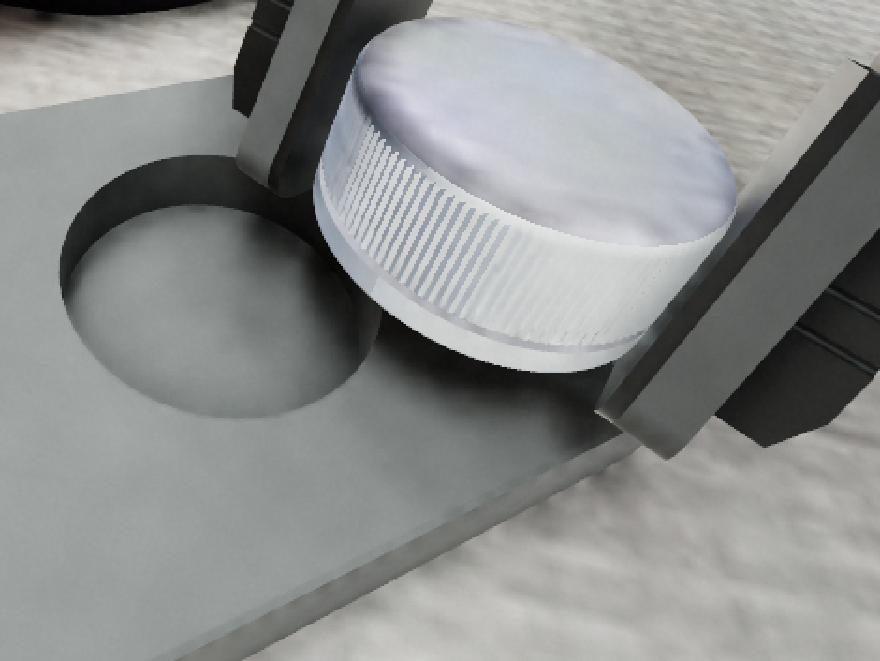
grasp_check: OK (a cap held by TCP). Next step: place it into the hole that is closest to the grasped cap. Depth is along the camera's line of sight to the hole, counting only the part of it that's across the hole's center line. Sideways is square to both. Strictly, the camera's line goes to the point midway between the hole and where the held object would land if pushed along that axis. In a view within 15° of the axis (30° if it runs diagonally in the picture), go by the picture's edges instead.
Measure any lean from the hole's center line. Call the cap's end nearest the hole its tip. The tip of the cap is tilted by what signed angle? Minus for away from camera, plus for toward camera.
+4°

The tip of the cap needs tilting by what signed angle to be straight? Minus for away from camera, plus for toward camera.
-4°

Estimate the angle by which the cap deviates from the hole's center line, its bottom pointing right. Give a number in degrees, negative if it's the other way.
0
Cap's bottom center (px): [476, 227]
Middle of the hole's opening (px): [223, 265]
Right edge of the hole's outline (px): [378, 332]
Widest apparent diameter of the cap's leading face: 364 px
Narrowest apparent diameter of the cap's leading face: 210 px
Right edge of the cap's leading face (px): [650, 294]
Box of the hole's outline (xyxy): [59, 155, 381, 417]
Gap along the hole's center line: 12.0 mm
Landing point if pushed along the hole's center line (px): [442, 288]
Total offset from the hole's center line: 28.6 mm
